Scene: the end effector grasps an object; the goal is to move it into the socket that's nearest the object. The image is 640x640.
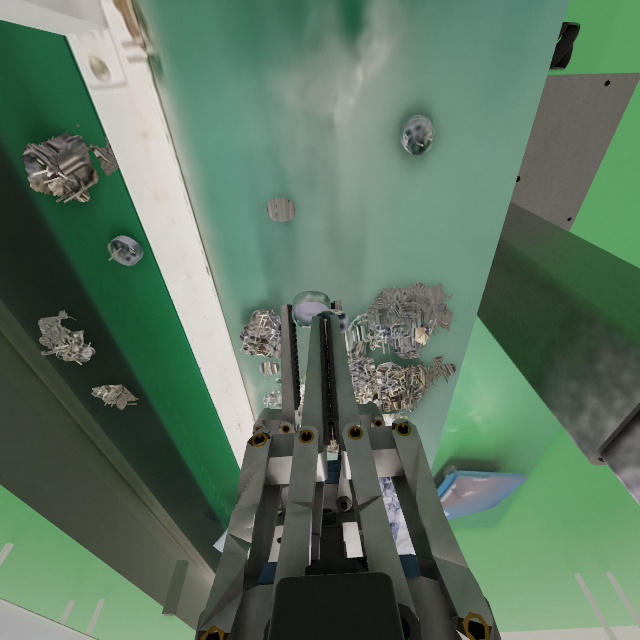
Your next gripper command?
Move the object 13 mm to the left and 2 mm nearer to the camera. Then slide it straight in.
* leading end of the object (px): (331,322)
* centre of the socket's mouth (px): (311,314)
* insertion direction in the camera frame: [-0.03, -0.58, 0.81]
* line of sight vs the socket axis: 35°
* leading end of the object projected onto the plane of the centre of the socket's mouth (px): (330,316)
